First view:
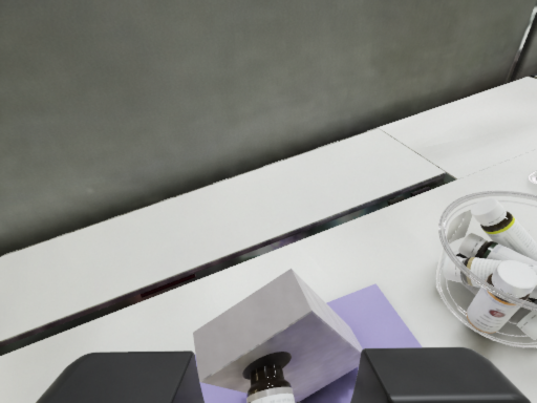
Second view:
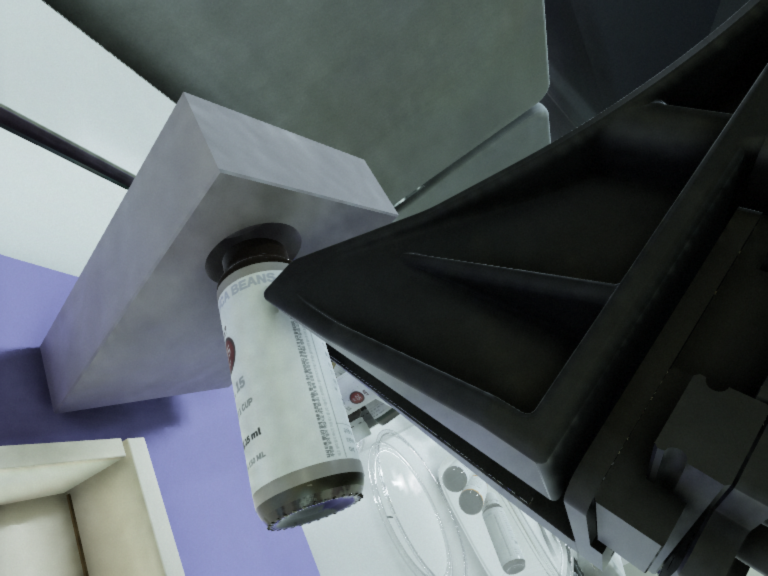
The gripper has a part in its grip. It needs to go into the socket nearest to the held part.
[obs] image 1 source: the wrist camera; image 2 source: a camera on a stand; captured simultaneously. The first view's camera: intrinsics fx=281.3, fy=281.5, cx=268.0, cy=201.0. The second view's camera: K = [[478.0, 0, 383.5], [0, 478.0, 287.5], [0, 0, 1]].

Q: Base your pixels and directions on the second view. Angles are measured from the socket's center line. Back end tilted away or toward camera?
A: toward
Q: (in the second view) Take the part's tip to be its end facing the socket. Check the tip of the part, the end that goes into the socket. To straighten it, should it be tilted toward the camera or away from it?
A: Toward the camera
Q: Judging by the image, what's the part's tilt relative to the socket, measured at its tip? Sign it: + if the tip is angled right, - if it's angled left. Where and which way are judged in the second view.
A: 8°
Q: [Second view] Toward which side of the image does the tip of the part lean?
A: Right
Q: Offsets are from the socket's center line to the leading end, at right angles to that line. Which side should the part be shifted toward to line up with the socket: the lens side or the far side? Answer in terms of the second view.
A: the far side
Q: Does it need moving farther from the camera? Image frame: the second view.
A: Yes.
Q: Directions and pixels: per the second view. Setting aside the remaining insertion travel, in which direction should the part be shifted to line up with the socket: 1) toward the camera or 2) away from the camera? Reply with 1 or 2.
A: 2
